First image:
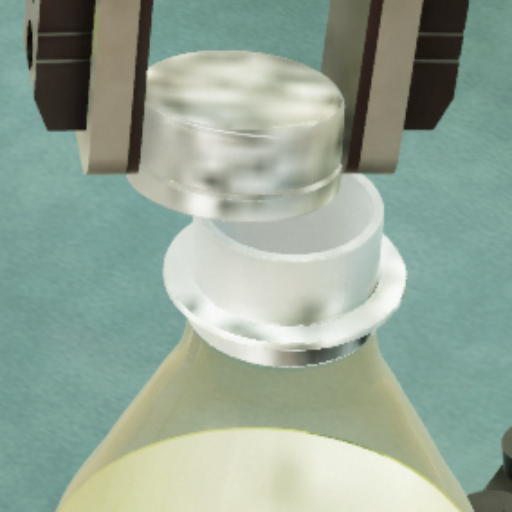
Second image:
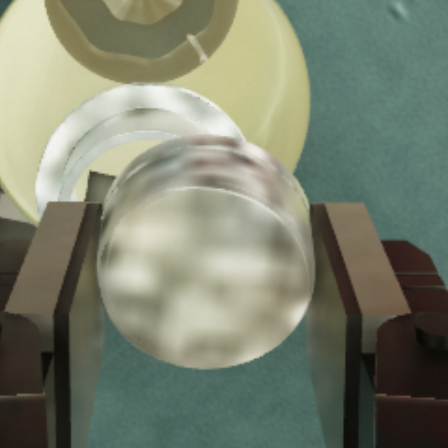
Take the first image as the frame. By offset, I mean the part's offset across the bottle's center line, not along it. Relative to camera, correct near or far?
Far
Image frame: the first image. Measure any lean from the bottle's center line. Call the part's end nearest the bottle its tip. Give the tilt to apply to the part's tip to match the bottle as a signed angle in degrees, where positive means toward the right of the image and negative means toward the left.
+2°
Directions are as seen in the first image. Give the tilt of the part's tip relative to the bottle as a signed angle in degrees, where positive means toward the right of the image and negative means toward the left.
-2°
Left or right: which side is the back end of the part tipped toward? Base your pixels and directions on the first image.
Right
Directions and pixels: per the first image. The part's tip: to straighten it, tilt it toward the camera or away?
Away, by 10°.
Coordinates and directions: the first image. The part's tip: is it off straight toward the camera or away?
Toward, by 10°.
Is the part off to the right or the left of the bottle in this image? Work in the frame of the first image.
The left
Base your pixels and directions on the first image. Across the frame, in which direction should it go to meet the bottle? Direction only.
right
